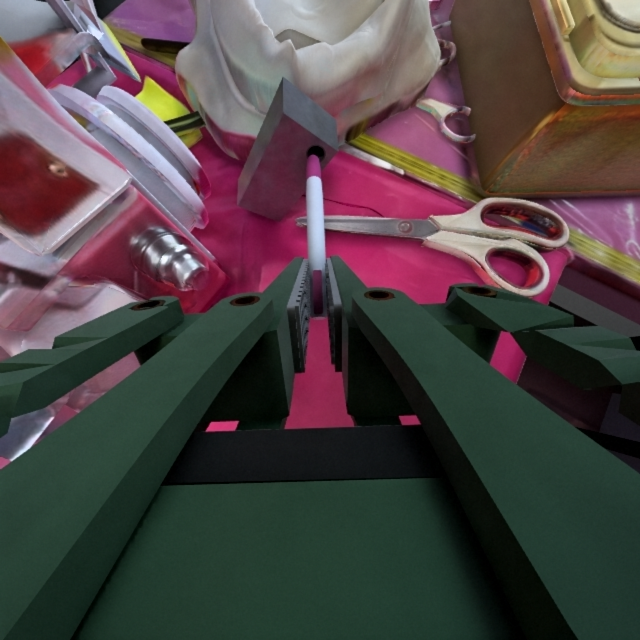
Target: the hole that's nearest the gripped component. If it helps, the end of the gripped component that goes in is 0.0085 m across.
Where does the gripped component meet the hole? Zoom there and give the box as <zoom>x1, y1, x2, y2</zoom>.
<zoom>250, 110, 350, 210</zoom>
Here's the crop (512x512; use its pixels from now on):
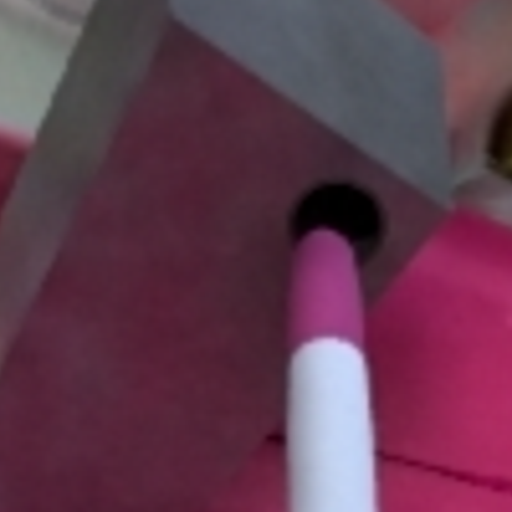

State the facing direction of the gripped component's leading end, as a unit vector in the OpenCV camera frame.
[-0.04, -0.98, 0.21]

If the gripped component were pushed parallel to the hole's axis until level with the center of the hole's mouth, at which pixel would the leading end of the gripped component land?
[322, 226]

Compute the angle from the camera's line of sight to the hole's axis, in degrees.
41°

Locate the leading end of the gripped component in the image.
[322, 245]

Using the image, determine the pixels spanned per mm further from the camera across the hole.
8.2

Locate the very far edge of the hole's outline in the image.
[338, 267]

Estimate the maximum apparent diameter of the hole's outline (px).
89 px

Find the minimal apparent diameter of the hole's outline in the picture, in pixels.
83 px

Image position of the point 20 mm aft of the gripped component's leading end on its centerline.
[328, 394]

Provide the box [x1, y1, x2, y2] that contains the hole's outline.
[293, 183, 381, 267]

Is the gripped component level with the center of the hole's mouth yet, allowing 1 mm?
no

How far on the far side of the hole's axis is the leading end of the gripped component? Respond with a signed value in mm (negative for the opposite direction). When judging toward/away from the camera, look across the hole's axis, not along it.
0

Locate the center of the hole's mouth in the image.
[337, 227]

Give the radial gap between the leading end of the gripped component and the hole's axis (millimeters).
2 mm
